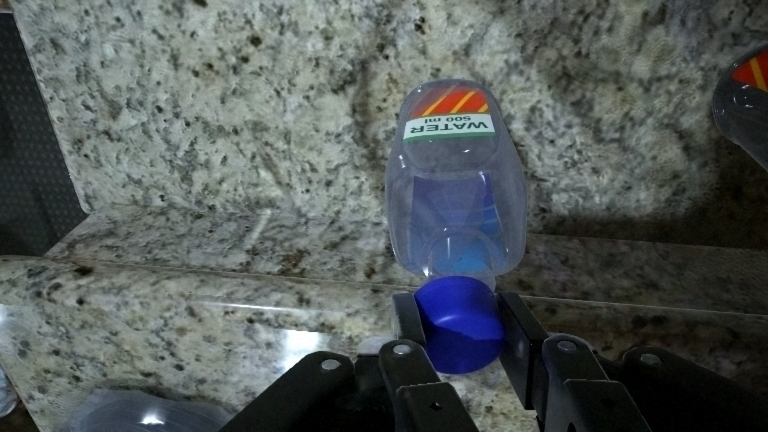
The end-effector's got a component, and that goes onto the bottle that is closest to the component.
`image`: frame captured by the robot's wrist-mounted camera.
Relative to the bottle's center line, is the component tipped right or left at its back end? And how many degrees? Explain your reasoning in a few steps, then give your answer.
Leading end at (451, 307)
10 mm back along its center line: (456, 329)
If it were straight, that would be at (452, 328)
The difference has a component of 3.6 px right
At about 3.02 px/mm, that's 3.6 / 3.02 = 1.2 mm
Its back end leans asin(1.2 / 10) = 7° that way, so its leading end points left
Answer: Right, 7°
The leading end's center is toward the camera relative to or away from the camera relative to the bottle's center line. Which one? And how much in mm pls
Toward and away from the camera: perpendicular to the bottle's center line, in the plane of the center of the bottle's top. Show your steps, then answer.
Leading end at (451, 307), bottle at (461, 284)
Gap along the axis ≈ 15.2 mm
Pushed straight on, it lands at (451, 280)
Its miss has a component of 4.0 px toward the camera
Scale that way ≈ 2.07 px/mm
Offset = 4.0 / 2.07 = 1.9 mm
Answer: Toward, 1.9 mm
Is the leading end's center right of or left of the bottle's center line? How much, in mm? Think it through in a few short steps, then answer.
Leading end at (451, 307), bottle at (461, 284)
Gap along the axis ≈ 15.2 mm
Pushed straight on, it lands at (451, 280)
Its miss has a component of 10.1 px left
Scale that way ≈ 2.67 px/mm
Offset = 10.1 / 2.67 = 3.8 mm
Answer: Left, 3.8 mm
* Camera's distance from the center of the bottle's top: 18.7 cm
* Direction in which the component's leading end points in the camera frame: [-0.03, -0.56, 0.83]
